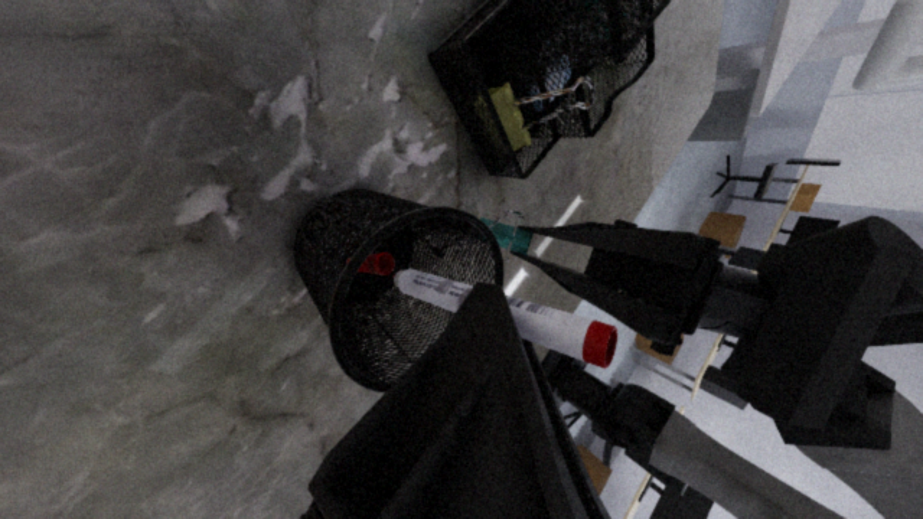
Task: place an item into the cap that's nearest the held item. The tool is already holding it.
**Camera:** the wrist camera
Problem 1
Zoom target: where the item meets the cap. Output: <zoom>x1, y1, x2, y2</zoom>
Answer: <zoom>310, 180, 460, 330</zoom>
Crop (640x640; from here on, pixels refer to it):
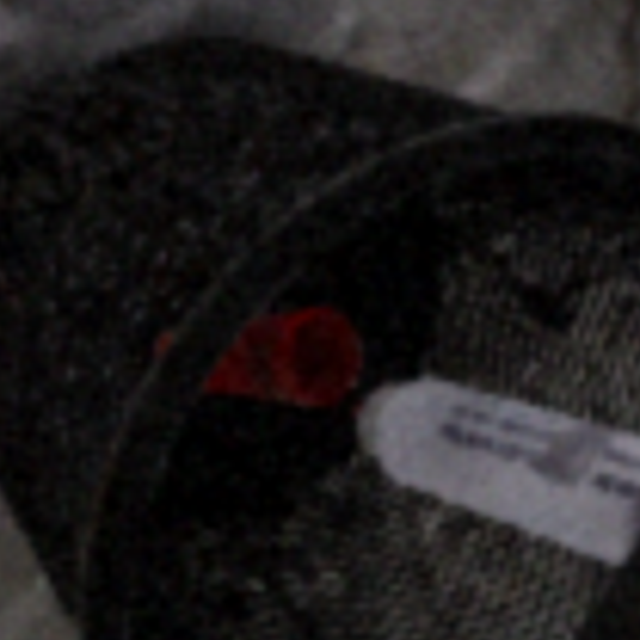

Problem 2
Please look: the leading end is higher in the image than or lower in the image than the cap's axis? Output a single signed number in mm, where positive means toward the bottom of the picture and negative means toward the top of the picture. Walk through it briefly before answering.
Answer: Leading end at (354, 409), cap at (326, 356)
Gap along the axis ≈ 10.5 mm
Pushed straight in, it lands at (301, 409)
Its miss has a component of 52.5 px toward the bottom of the picture
Scale that way ≈ 6.99 px/mm
Offset = 52.5 / 6.99 = 7.5 mm
Final answer: 7.5

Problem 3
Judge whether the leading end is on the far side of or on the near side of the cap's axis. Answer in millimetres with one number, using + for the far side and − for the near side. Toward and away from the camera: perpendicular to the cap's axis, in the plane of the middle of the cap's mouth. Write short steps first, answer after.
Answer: Leading end at (354, 409), cap at (326, 356)
Gap along the axis ≈ 10.5 mm
Pushed straight in, it lands at (301, 409)
Its miss has a component of 25.4 px to the near side
Scale that way ≈ 5.31 px/mm
Offset = 25.4 / 5.31 = 4.8 mm
Final answer: -4.8

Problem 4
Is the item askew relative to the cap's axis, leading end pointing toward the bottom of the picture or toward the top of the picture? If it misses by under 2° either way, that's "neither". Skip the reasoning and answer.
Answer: up

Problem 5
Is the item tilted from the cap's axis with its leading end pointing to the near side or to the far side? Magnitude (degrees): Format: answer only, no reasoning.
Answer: far side, 11°
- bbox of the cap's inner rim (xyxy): [293, 313, 358, 399]
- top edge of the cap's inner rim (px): (327, 312)
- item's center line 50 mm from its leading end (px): (613, 494)
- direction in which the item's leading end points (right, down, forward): [-0.73, -0.14, 0.67]
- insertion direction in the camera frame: [-0.85, 0.02, 0.52]
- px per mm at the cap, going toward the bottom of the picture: 6.9
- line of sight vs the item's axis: 35°
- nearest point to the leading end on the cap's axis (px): (379, 355)
